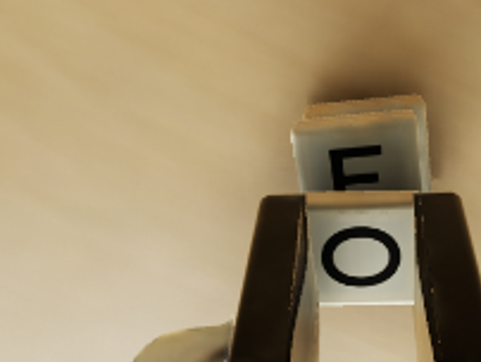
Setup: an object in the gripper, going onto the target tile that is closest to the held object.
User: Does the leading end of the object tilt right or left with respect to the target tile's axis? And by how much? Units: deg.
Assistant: right, 0.2°
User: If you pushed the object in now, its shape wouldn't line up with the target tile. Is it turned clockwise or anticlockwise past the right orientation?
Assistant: It's turned clockwise past it.
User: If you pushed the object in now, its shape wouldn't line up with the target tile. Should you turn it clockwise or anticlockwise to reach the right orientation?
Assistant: Turn it anticlockwise.
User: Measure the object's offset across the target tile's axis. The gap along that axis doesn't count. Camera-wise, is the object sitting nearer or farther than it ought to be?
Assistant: farther
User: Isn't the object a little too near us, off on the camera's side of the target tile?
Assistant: No
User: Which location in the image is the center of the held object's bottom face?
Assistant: (361, 242)
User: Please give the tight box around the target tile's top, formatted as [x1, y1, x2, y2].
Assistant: [288, 117, 425, 237]
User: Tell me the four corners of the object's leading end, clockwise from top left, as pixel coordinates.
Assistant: (295, 189), (424, 187), (420, 290), (303, 292)
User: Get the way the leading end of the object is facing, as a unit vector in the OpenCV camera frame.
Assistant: [-0.02, -0.49, 0.87]
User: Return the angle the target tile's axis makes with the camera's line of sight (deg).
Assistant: 29.4°
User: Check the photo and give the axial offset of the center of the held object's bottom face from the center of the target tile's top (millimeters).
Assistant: 4.3 mm
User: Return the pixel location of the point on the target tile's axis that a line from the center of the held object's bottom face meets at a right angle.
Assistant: (360, 194)
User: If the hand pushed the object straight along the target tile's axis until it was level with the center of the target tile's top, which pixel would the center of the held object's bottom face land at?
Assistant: (360, 227)
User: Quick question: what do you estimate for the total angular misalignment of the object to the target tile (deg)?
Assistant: 1.1°
